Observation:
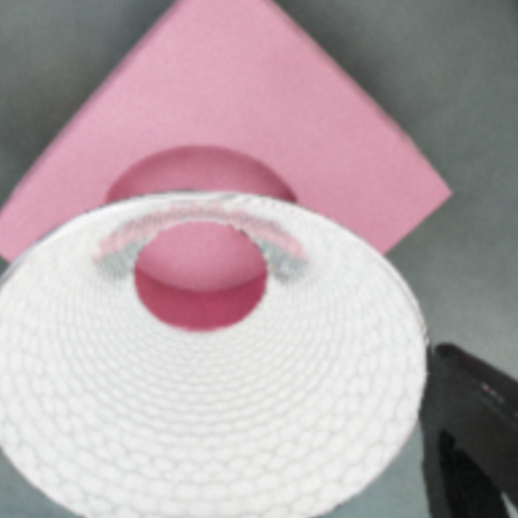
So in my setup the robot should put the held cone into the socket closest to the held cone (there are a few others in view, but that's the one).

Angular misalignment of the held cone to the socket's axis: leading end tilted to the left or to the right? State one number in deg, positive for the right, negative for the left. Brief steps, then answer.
Leading end at (200, 278)
30 mm back along its center line: (200, 367)
If it were straight, that would be at (195, 375)
The difference has a component of 5.1 px to the right
At about 5.93 px/mm, that's 5.1 / 5.93 = 0.9 mm
Its rear end leans asin(0.9 / 30) = 2° that way, so its leading end points to the left
Final answer: -2

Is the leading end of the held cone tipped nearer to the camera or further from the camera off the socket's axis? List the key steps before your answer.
If it were straight, the held cone would be seen about 34° from end-on
It's seen about 30° from end-on
Its rear end leans 34 - 30 = 4° nearer to the camera, so its leading end points further from the camera
Final answer: Further

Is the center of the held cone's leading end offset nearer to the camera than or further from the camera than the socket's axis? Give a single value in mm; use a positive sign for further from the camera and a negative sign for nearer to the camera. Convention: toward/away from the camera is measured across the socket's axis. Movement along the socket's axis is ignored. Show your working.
Leading end at (200, 278), socket at (200, 244)
Gap along the axis ≈ 25.3 mm
Pushed straight in, it lands at (203, 221)
Its miss has a component of 23.3 px nearer to the camera
Scale that way ≈ 3.48 px/mm
Offset = 23.3 / 3.48 = 6.7 mm
Final answer: -6.7

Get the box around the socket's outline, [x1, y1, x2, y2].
[94, 144, 306, 328]

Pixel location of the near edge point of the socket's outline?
(206, 145)

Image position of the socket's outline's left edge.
(94, 237)

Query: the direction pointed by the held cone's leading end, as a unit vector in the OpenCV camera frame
[-0.01, -0.34, 0.94]

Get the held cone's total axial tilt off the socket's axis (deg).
4
